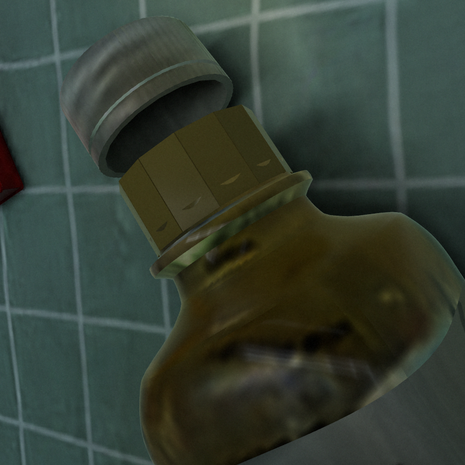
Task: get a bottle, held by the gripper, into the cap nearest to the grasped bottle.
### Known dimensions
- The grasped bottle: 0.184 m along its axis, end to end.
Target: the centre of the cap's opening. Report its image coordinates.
(168, 128)

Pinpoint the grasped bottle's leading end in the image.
(185, 150)

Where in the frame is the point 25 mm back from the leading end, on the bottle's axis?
(243, 243)

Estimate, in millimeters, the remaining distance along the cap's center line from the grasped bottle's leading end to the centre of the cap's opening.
12.6 mm

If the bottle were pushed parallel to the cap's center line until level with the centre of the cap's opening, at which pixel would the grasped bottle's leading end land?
(156, 110)

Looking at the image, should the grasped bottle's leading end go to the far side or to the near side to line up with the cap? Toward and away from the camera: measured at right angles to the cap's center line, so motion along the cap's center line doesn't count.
Far side

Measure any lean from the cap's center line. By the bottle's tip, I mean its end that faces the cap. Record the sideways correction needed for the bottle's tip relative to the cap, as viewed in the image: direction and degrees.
Left, 3°

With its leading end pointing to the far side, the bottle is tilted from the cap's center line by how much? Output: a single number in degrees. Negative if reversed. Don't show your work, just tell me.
-5

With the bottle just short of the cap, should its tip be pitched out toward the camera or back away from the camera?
Back away from the camera
